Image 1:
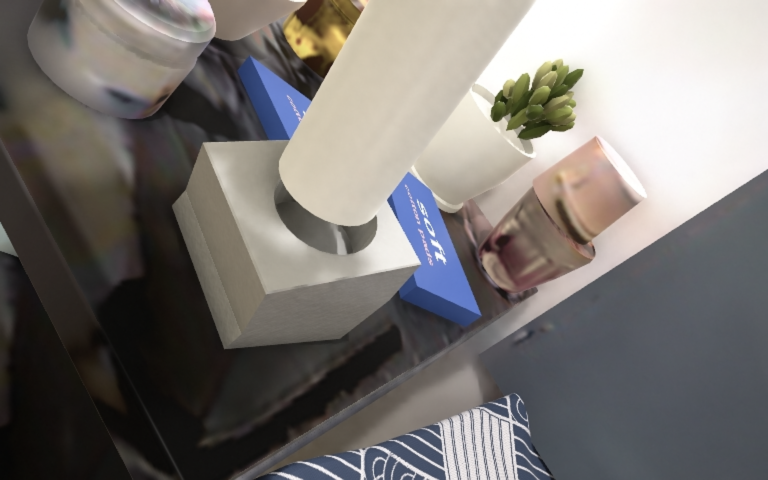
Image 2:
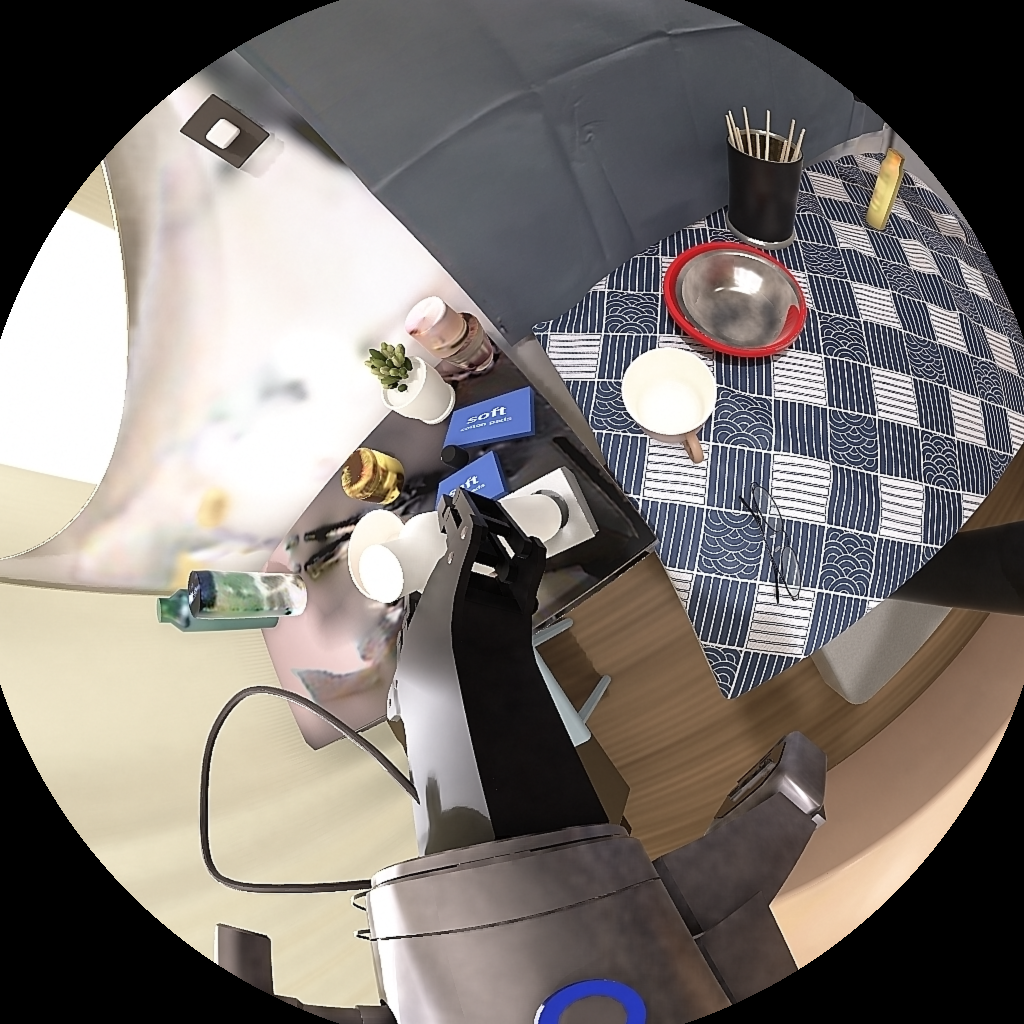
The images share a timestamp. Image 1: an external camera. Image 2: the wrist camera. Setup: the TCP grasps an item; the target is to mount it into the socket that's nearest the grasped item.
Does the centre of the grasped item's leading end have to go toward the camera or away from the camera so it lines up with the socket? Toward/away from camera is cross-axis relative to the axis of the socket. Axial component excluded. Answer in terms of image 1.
Toward
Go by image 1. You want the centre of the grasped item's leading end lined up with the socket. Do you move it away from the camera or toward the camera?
Toward
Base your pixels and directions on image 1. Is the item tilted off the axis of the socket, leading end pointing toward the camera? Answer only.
Yes
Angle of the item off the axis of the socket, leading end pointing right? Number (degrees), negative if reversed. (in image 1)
-1
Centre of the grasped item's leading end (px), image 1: (330, 183)
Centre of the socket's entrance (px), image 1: (327, 208)
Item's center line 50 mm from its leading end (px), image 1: (396, 82)
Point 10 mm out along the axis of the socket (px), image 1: (337, 192)
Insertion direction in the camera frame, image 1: [-0.44, 0.57, 0.69]
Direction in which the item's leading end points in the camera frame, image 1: [-0.49, 0.62, 0.61]
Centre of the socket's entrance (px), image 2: (545, 513)
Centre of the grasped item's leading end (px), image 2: (538, 517)
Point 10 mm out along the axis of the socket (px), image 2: (543, 515)
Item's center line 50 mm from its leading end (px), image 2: (518, 525)
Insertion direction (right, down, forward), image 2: [0.28, -0.16, 0.95]
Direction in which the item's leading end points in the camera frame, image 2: [0.37, -0.10, 0.92]
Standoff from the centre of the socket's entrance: 9.0 mm
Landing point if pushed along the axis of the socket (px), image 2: (540, 516)
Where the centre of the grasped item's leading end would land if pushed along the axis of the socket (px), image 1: (321, 198)
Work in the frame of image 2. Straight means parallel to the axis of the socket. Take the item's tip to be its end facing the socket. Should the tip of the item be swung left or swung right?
It should be swung left.
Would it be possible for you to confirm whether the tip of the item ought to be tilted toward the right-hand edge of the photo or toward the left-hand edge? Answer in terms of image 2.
It ought to be tilted toward the left-hand edge.
